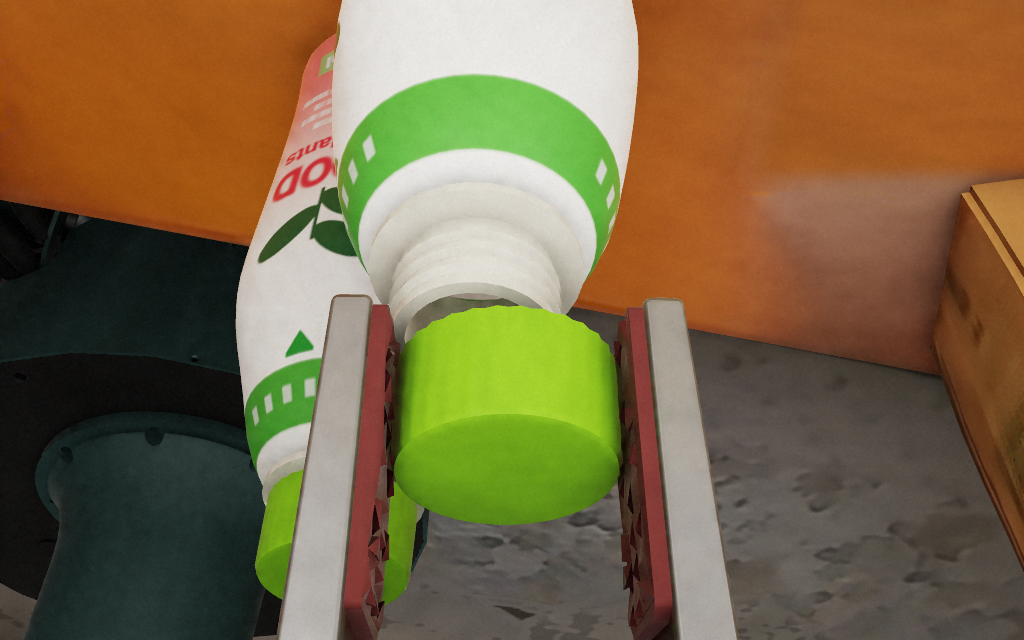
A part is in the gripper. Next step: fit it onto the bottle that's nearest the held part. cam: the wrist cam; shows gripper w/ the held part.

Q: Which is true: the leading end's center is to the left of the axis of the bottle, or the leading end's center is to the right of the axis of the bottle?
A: Right

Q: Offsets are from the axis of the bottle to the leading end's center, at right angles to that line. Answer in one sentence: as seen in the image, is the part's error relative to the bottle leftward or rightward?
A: Its error is rightward.

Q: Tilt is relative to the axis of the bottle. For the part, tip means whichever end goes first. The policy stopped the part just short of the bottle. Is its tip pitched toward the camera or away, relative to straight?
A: Its tip is pitched toward the camera.

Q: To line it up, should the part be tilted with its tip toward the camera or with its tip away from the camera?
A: Tilt it 5.4° with its tip away from the camera.

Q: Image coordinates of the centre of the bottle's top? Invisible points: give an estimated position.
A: (474, 342)

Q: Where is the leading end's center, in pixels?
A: (506, 375)

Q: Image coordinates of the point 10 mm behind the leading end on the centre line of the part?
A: (506, 435)

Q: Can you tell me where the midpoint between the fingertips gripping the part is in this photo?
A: (506, 335)

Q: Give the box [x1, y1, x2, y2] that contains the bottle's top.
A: [390, 282, 557, 395]

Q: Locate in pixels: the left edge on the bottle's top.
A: (389, 341)

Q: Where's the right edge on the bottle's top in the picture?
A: (558, 344)

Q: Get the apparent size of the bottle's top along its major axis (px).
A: 167 px

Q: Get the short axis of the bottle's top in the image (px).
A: 113 px

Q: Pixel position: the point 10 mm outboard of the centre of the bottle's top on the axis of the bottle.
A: (472, 395)

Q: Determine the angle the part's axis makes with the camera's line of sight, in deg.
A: 54.8°

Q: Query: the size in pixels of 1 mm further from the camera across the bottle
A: 4.6

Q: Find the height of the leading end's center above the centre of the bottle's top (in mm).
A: 6.5 mm

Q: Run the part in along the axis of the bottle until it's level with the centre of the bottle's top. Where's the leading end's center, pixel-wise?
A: (506, 342)

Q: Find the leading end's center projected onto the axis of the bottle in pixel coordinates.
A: (472, 375)
